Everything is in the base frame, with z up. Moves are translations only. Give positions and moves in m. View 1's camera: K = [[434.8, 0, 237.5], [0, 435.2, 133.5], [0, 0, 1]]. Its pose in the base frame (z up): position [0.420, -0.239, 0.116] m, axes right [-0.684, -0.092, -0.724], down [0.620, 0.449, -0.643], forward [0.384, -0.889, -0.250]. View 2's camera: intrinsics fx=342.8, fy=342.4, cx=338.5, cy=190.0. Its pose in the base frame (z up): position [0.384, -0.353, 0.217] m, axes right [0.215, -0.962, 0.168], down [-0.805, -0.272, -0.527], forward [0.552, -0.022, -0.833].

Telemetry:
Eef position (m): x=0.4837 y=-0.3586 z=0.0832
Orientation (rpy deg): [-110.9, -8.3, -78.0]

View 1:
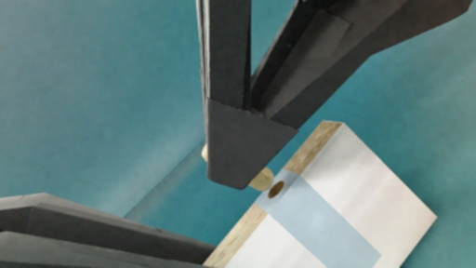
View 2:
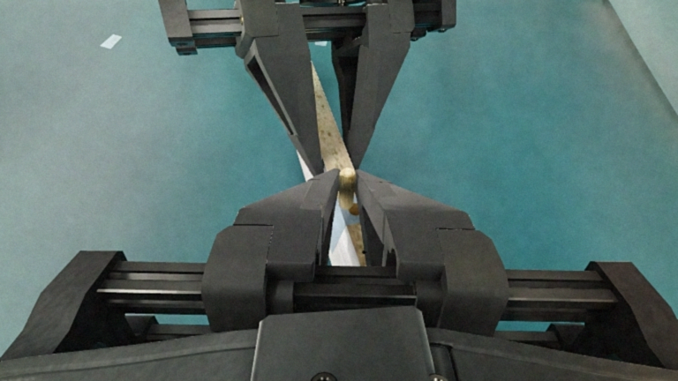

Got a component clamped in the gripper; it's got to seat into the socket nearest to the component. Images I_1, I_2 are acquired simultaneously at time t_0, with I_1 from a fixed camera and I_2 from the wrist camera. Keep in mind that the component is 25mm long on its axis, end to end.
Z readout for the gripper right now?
0.0832 m
